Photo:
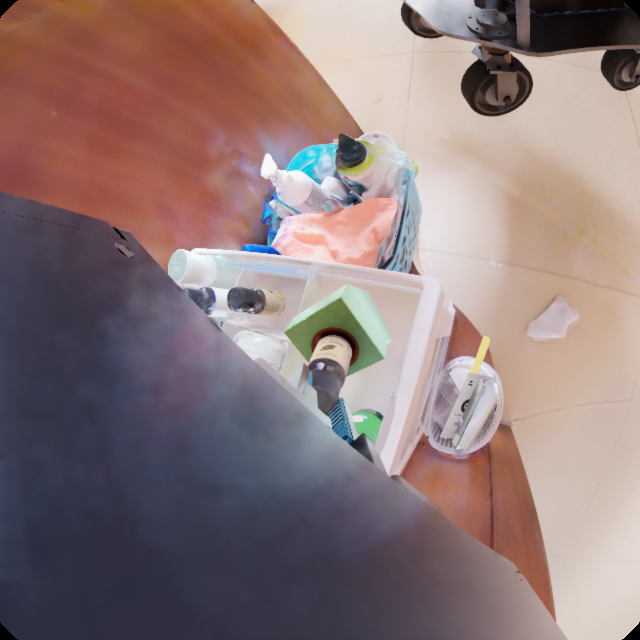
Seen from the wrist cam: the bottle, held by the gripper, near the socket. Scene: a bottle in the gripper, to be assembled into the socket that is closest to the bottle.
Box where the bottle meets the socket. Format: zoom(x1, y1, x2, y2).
zoom(270, 280, 400, 410)
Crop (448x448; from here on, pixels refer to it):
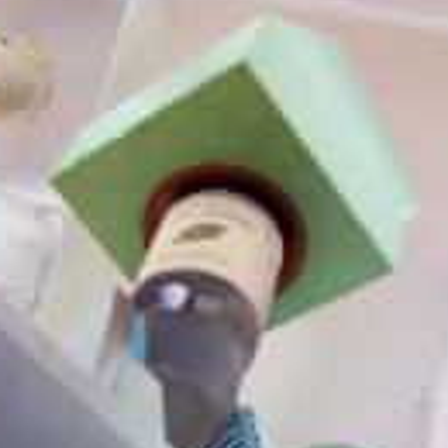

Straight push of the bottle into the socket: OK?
Not yet. Swing the bottle's back end 4.7° further from the camera, pivoting on its leading end. Then push it straight in.
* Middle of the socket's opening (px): x=223, y=238
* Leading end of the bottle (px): x=220, y=244
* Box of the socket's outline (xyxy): [153, 173, 295, 298]
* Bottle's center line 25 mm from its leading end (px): x=197, y=310
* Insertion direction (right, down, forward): [0.24, -0.43, 0.87]
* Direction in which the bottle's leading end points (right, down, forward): [0.20, -0.36, 0.91]
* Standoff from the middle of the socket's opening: 3 mm
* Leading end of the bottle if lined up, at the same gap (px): x=220, y=246
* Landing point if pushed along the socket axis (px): x=224, y=236
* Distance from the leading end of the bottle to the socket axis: 0 mm
